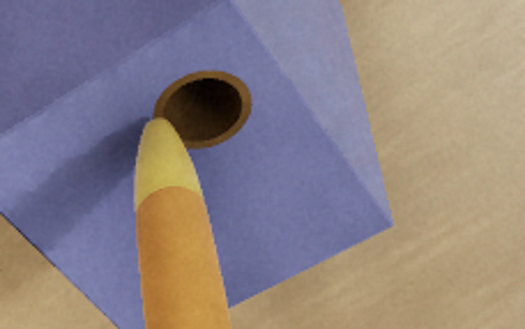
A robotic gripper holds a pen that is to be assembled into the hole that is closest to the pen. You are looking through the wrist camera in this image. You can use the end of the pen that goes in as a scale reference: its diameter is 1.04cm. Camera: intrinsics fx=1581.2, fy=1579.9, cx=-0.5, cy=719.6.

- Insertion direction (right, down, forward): [-0.07, -0.89, 0.45]
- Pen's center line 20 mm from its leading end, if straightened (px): [174, 237]
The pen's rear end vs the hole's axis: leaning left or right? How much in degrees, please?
0°
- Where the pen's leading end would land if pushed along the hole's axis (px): [155, 118]
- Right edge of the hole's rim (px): [242, 101]
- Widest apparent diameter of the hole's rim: 81 px
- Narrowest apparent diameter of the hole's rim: 61 px
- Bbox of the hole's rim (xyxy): [162, 78, 242, 141]
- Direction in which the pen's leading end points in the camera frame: [-0.06, -0.87, 0.48]
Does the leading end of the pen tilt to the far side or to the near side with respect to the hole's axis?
Far side
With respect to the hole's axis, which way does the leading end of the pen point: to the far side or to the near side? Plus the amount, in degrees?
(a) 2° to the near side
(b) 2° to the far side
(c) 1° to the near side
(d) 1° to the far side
b
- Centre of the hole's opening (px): [202, 110]
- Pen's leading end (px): [157, 128]
